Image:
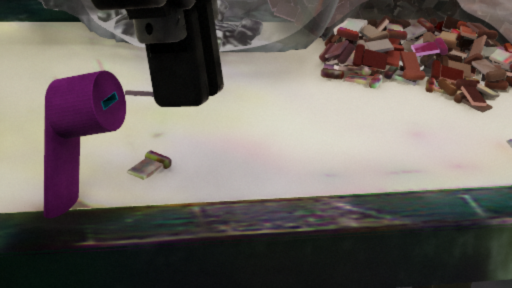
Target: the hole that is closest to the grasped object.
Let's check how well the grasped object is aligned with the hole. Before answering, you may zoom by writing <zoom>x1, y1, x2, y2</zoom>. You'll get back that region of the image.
<zoom>80, 50, 180, 150</zoom>
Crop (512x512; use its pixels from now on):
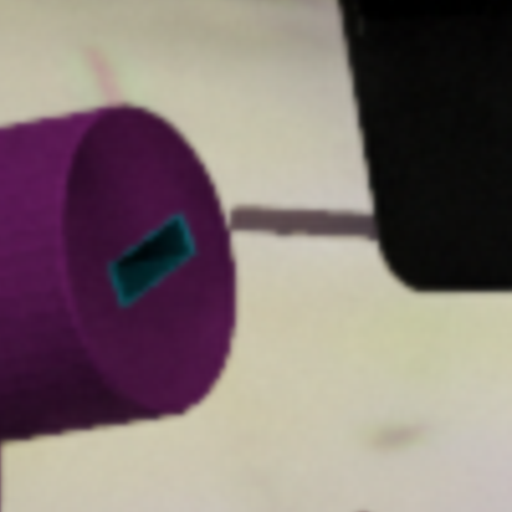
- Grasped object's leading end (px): [261, 221]
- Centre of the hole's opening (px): [152, 259]
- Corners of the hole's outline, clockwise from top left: [112, 265], [178, 216], [190, 253], [125, 303]
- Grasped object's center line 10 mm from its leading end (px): [372, 227]
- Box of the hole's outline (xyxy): [112, 216, 190, 303]

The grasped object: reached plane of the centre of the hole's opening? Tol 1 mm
No
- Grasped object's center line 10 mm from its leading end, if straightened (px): [369, 202]
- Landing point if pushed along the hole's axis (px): [180, 236]

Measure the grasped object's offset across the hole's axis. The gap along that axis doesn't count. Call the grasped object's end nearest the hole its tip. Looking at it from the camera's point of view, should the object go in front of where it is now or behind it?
front

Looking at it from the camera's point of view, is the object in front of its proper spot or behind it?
behind

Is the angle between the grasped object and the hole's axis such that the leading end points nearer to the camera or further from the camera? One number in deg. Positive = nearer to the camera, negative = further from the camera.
1

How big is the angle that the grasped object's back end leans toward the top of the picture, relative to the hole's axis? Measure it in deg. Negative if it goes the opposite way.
-11

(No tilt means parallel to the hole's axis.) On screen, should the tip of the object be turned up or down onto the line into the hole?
down

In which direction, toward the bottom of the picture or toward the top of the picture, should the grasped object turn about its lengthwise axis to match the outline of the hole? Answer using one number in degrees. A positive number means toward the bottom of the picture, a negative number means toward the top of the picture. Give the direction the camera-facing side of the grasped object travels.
24
